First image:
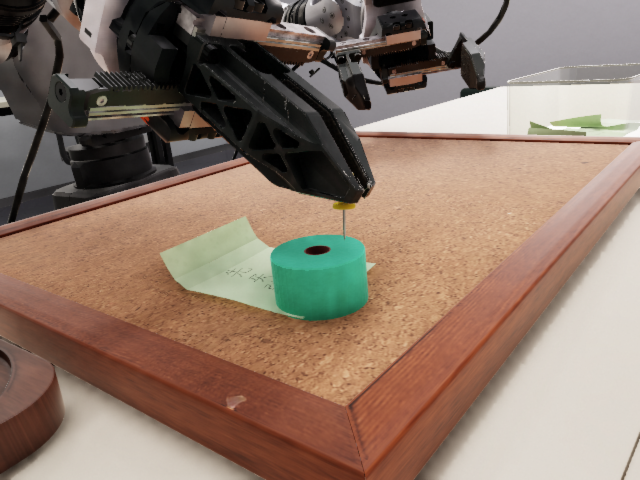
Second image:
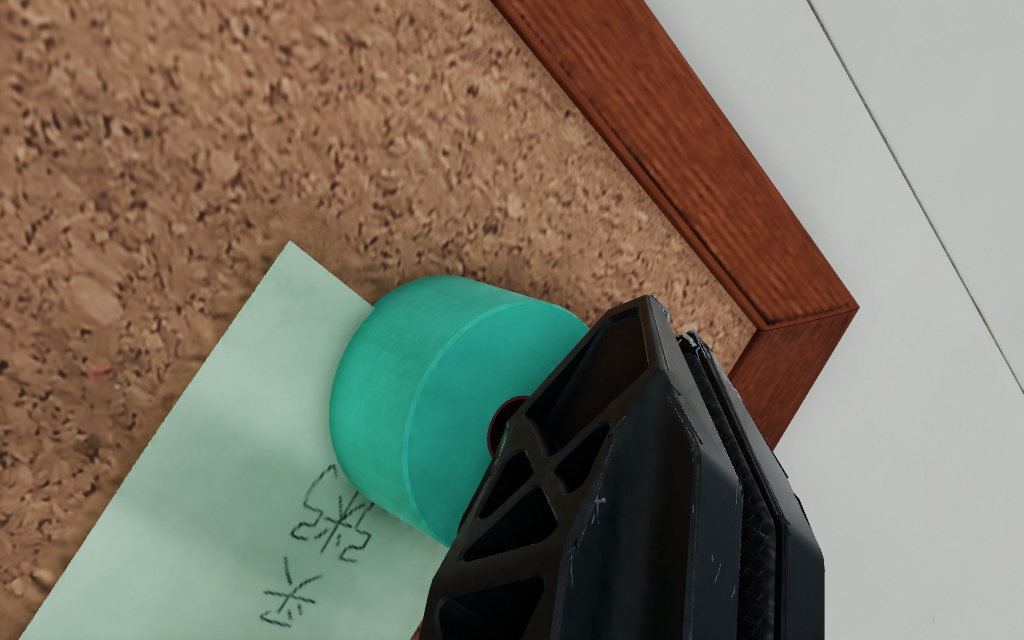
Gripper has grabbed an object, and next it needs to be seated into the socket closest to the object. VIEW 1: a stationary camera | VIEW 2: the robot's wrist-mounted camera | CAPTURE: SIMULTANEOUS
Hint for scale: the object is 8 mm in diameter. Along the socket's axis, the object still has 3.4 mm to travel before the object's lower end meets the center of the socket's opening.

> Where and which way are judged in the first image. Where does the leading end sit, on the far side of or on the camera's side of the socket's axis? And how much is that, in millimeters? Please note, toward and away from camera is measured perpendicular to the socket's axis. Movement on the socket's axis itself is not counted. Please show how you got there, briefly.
The first image: leading end at (344, 240), socket at (317, 250)
The second image: leading end at (550, 361), socket at (517, 431)
Let g be the gap along the axis, d the offset away from the first image's camera, and s the offset to the right in the first image
s ≈ 9.9 mm
In the first image it looks 2.5 mm out along the axis: 0.94 g + 0.35 d - 0.01 s = 2.5
In the second image it looks 0.3 mm out along the axis: 0.67 g - 0.67 d - 0.32 s = 0.3
Solving: g = 3.4 mm, d = -1.8 mm
Answer: Camera's side, 1.8 mm
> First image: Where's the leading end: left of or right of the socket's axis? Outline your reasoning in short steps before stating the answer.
Leading end at (344, 240), socket at (317, 250)
Gap along the axis ≈ 3.4 mm
Pushed straight in, it lands at (345, 249)
Its miss has a component of 28.0 px right
Scale that way ≈ 2.83 px/mm
Offset = 28.0 / 2.83 = 9.9 mm
Answer: Right
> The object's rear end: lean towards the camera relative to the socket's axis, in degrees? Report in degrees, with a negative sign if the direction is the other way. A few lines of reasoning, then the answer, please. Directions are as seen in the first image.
If it were straight, the object would be seen about 70° from end-on
It's seen about 80° from end-on
Its rear end leans 80 - 70 = 10° away from the camera, so its leading end points towards the camera
Answer: -10
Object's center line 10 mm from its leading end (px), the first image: (344, 211)
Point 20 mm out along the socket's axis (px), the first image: (312, 195)
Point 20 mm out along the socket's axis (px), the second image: (624, 479)
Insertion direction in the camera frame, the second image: [-0.61, -0.20, 0.76]
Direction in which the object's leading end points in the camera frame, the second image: [-0.48, -0.15, 0.86]
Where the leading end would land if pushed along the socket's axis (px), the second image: (533, 355)
